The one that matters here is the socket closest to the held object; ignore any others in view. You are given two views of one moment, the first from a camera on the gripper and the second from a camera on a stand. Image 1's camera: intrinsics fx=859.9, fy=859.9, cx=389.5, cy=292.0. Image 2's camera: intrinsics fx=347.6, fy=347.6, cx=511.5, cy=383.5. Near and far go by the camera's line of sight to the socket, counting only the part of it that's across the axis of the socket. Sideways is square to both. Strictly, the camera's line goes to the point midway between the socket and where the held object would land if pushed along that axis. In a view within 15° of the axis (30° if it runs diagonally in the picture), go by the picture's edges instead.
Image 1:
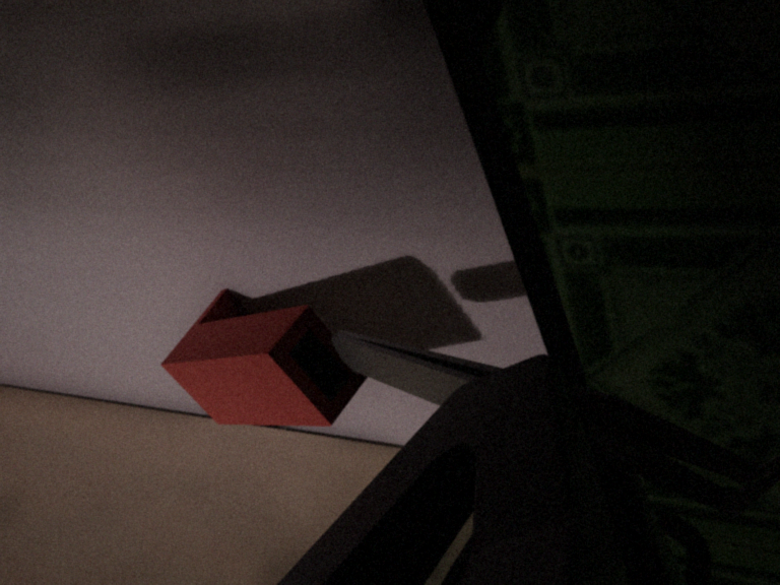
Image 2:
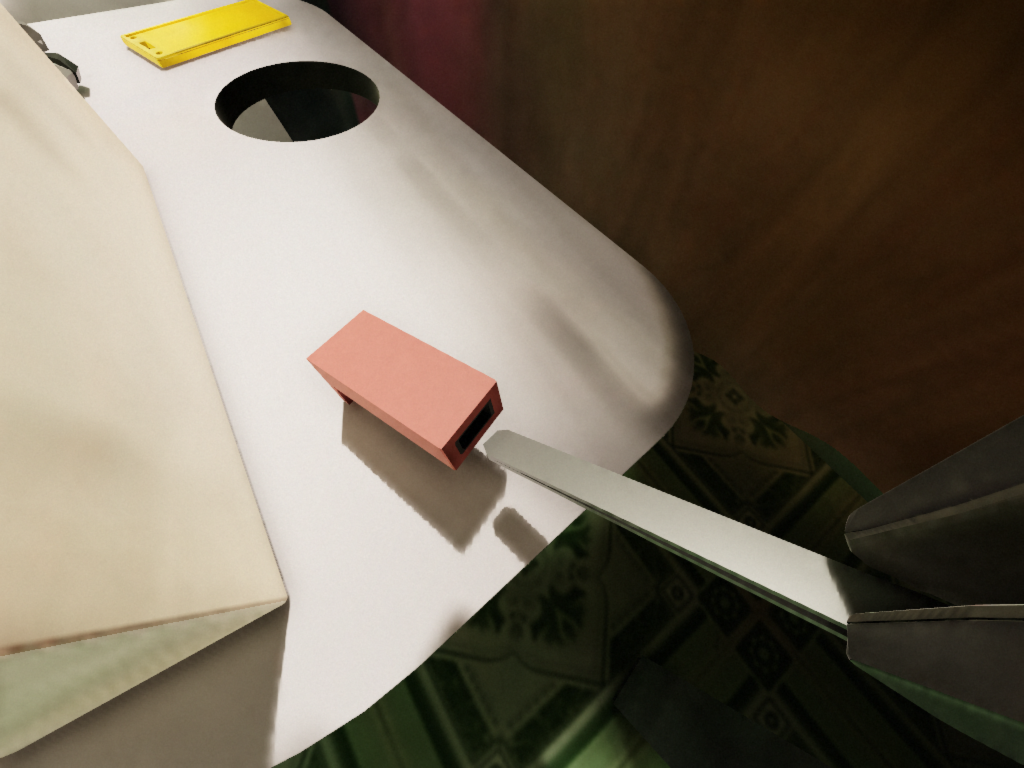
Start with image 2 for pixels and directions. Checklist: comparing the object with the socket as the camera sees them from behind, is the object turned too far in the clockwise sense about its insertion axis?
Yes
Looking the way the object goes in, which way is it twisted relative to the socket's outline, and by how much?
Clockwise, 9°
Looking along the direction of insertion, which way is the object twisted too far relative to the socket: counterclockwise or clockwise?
clockwise
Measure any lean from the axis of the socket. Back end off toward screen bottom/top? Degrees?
Toward screen top, 5°
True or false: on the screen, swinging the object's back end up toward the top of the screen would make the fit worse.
True
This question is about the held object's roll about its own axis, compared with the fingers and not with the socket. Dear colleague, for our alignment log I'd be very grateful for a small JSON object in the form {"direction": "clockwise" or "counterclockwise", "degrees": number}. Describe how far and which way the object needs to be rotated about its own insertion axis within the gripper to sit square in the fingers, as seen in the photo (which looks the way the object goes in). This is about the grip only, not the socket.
{"direction": "counterclockwise", "degrees": 11}
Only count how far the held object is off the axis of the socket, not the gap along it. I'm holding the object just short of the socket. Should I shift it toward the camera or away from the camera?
I should shift it toward the camera.
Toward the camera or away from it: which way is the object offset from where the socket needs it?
Away
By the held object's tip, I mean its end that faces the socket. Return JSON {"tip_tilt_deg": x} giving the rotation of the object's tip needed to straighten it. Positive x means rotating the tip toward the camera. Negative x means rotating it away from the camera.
{"tip_tilt_deg": 16}
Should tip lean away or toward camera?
toward
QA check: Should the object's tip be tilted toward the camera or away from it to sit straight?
The tip should be tilted 16° toward the camera.
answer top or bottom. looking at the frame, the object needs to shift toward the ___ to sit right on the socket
top
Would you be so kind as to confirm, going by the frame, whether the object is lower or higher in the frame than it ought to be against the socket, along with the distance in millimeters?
Lower, 0.9 mm
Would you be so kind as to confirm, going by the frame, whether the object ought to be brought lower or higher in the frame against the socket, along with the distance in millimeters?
Higher, 0.9 mm
